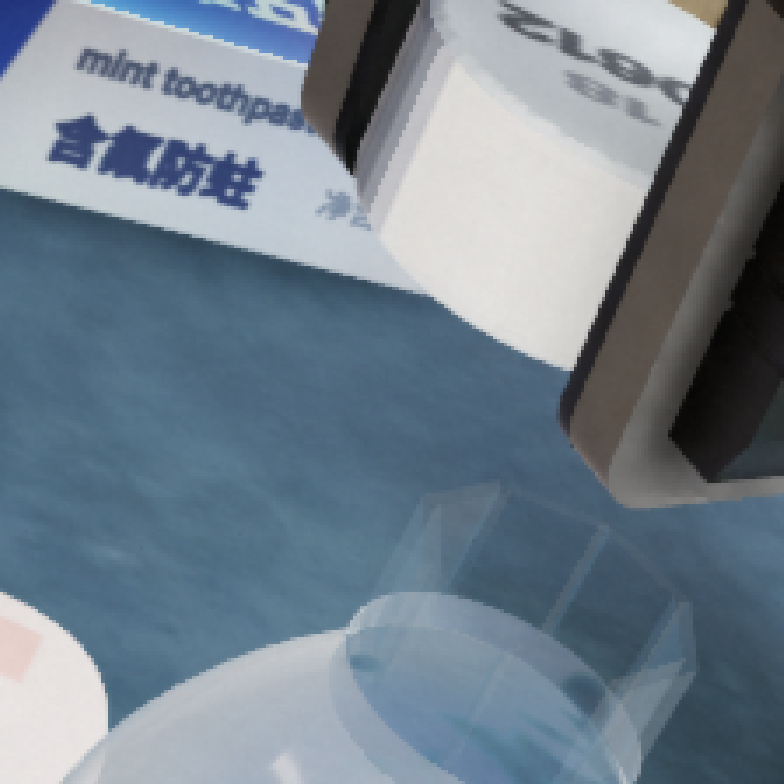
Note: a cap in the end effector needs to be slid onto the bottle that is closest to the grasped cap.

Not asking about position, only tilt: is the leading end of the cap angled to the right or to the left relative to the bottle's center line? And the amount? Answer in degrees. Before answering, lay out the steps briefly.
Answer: Leading end at (549, 263)
10 mm back along its center line: (605, 145)
If it were straight, that would be at (611, 147)
The difference has a component of 5.8 px to the left
At about 14.59 px/mm, that's 5.8 / 14.59 = 0.4 mm
Its back end leans asin(0.4 / 10) = 2° that way, so its leading end points to the right
Answer: Right, 2°

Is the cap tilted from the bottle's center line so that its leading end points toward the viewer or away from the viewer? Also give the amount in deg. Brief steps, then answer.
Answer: Leading end at (549, 263)
10 mm back along its center line: (605, 145)
If it were straight, that would be at (611, 147)
The difference has a component of 2.0 px toward the viewer
At about 5.45 px/mm, that's 2.0 / 5.45 = 0.4 mm
Its back end leans asin(0.4 / 10) = 2° that way, so its leading end points away from the viewer
Answer: Away, 2°

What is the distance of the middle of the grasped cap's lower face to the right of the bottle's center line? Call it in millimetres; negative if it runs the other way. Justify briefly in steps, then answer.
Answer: Leading end at (549, 263), bottle at (562, 582)
Gap along the axis ≈ 25.7 mm
Pushed straight on, it lands at (404, 537)
Its miss has a component of 160.1 px to the left
Scale that way ≈ 13.1 px/mm
Offset = 160.1 / 13.1 = 12.2 mm
Answer: -12.2

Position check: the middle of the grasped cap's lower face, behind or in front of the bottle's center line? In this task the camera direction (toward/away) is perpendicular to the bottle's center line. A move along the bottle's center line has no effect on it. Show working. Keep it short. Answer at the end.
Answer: Leading end at (549, 263), bottle at (562, 582)
Gap along the axis ≈ 25.7 mm
Pushed straight on, it lands at (404, 537)
Its miss has a component of 39.9 px toward the viewer
Scale that way ≈ 6.36 px/mm
Offset = 39.9 / 6.36 = 6.3 mm
Answer: In front
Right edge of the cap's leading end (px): (737, 365)
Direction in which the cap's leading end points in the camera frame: [-0.45, 0.68, 0.58]
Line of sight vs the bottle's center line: 61°
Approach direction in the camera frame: [-0.49, 0.68, 0.54]
